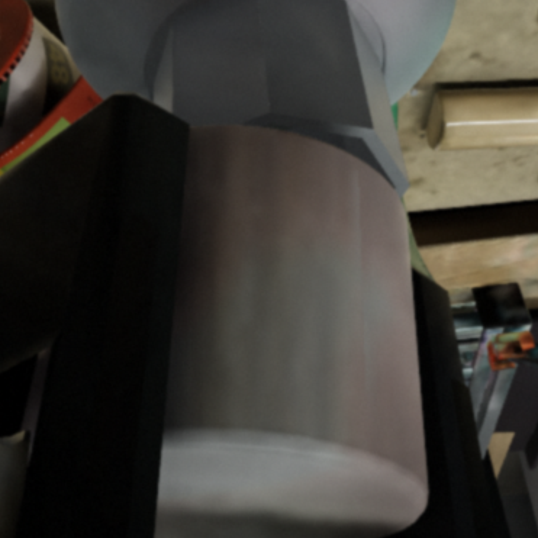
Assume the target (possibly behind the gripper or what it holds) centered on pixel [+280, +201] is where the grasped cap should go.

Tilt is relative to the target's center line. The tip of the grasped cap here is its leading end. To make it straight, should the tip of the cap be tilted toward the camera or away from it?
The tip should be tilted 2° away from the camera.
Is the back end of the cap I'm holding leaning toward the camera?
No.
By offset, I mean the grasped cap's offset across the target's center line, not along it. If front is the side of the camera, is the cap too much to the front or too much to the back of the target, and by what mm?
Too much to the front, 2.4 mm.
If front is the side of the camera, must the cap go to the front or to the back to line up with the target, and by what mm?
To the back, 2.4 mm.
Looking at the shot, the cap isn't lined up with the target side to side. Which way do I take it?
Right
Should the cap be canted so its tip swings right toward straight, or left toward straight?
Left
